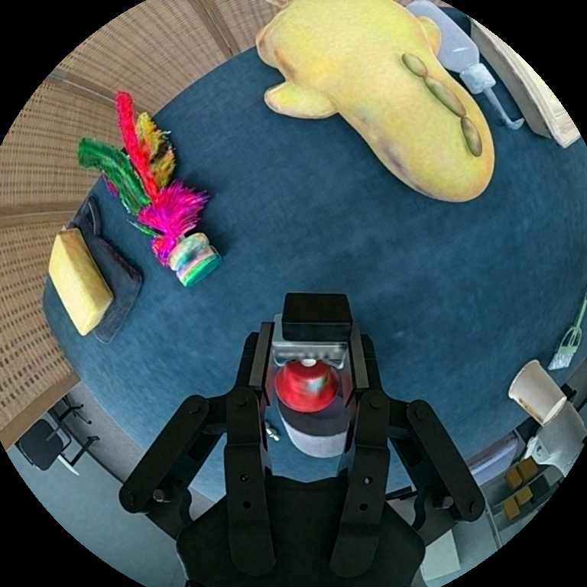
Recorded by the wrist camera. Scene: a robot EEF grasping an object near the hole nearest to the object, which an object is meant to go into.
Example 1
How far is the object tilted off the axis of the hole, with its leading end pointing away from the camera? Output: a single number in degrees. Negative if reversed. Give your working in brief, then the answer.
If it were straight, the object would be seen about 34° from end-on
It's seen about 33° from end-on
Its tail end leans 34 - 33 = 1° toward the camera, so its leading end points away from the camera
Answer: 1

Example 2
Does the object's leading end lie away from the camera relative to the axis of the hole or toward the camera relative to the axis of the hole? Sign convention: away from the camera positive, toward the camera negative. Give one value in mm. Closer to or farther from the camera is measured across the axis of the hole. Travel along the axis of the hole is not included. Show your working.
Leading end at (306,386), hole at (323,394)
Gap along the axis ≈ 19.6 mm
Pushed straight in, it lands at (309,400)
Its miss has a component of 4.7 px toward the camera
Scale that way ≈ 1.18 px/mm
Offset = 4.7 / 1.18 = 4.0 mm
Answer: -4.0

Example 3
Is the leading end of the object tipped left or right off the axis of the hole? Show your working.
Leading end at (306,386)
50 mm back along its center line: (309,329)
If it were straight, that would be at (297,329)
The difference has a component of 12.3 px right
At about 2.07 px/mm, that's 12.3 / 2.07 = 5.9 mm
Its tail end leans asin(5.9 / 50) = 7° that way, so its leading end points left
Answer: Left

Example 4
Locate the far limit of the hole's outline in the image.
(320,372)

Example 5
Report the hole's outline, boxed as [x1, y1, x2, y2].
[295, 372, 351, 419]

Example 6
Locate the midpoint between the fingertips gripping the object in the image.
(309,343)

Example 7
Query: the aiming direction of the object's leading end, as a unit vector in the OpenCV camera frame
[0.01, 0.83, 0.55]

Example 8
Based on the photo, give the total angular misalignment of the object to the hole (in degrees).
7°
